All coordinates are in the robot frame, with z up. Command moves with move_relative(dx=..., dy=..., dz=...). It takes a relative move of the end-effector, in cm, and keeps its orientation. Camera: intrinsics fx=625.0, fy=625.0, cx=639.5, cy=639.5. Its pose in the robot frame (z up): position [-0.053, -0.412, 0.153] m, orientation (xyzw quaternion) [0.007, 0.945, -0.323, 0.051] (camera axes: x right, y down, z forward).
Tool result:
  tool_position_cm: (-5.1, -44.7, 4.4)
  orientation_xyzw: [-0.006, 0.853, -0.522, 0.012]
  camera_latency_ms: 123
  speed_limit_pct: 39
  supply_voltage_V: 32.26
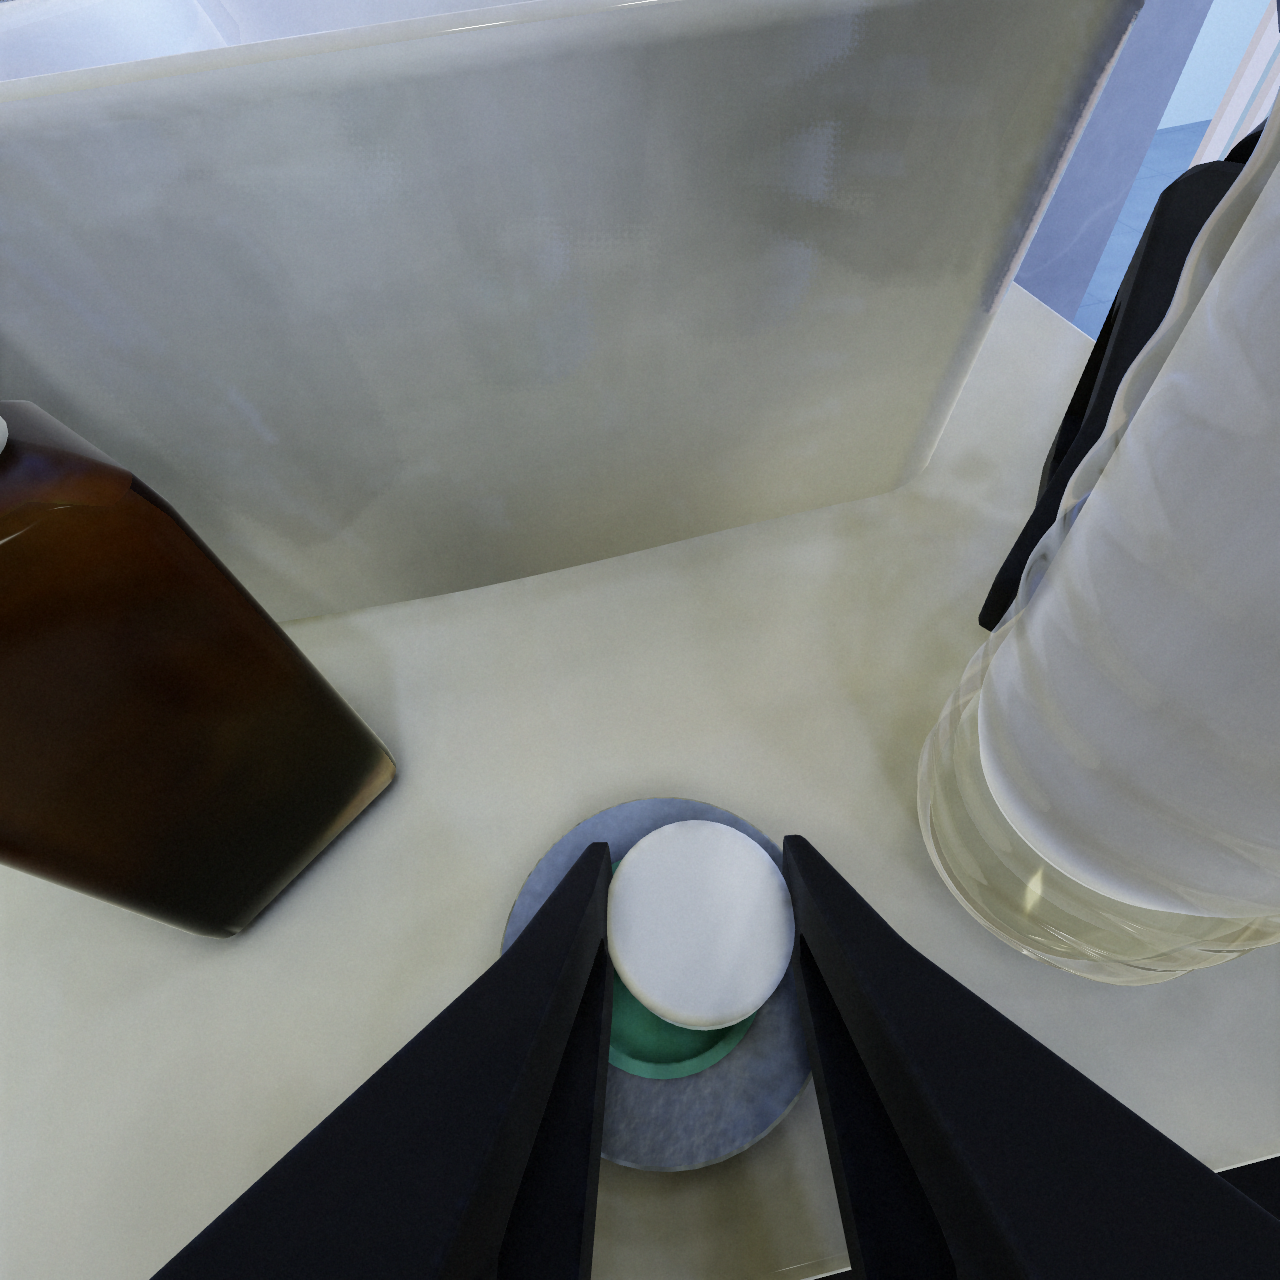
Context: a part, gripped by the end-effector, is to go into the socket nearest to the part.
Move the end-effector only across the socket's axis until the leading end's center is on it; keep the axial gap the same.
move_relative(dx=0.7, dy=0.3, dz=0.0)
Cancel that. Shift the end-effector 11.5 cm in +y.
move_relative(dx=0.0, dy=11.5, dz=0.0)
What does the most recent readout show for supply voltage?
32.26 V
